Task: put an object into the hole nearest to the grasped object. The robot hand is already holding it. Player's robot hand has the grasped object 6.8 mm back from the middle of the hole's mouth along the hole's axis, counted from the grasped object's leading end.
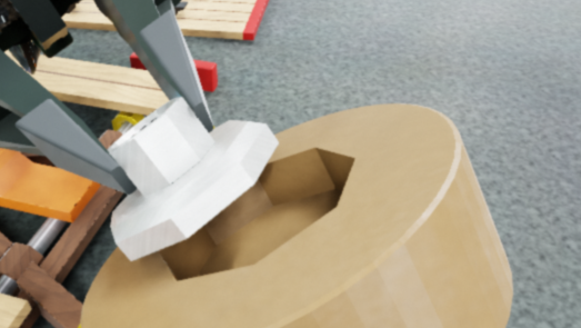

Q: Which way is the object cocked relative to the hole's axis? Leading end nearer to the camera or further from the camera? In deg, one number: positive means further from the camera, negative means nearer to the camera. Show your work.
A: If it were straight, the object would be seen about 72° from end-on
It's seen about 75° from end-on
Its back end leans 75 - 72 = 3° further from the camera, so its leading end points nearer to the camera
=> -3
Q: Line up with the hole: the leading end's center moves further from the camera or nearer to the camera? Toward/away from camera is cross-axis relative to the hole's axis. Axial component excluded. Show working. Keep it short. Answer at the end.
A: Leading end at [198, 195], hole at [253, 207]
Gap along the axis ≈ 6.8 mm
Pushed straight in, it lands at [211, 216]
Its miss has a component of 13.6 px further from the camera
Scale that way ≈ 1.42 px/mm
Offset = 13.6 / 1.42 = 9.6 mm
=> nearer
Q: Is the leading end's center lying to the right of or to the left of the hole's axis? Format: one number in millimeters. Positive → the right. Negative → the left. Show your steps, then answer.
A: Leading end at [198, 195], hole at [253, 207]
Gap along the axis ≈ 6.8 mm
Pushed straight in, it lands at [211, 216]
Its miss has a component of 40.1 px to the left
Scale that way ≈ 3.92 px/mm
Offset = 40.1 / 3.92 = 10.2 mm
=> -10.2
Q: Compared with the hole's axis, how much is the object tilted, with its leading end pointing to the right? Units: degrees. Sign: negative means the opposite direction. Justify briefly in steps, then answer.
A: Leading end at [198, 195]
20 mm back along its center line: [150, 133]
If it were straight, that would be at [157, 129]
The difference has a component of 8.1 px to the left
At about 4.06 px/mm, that's 8.1 / 4.06 = 2.0 mm
Its back end leans asin(2.0 / 20) = 6° that way, so its leading end points to the right
=> 6
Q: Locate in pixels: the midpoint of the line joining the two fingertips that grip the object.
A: [165, 151]
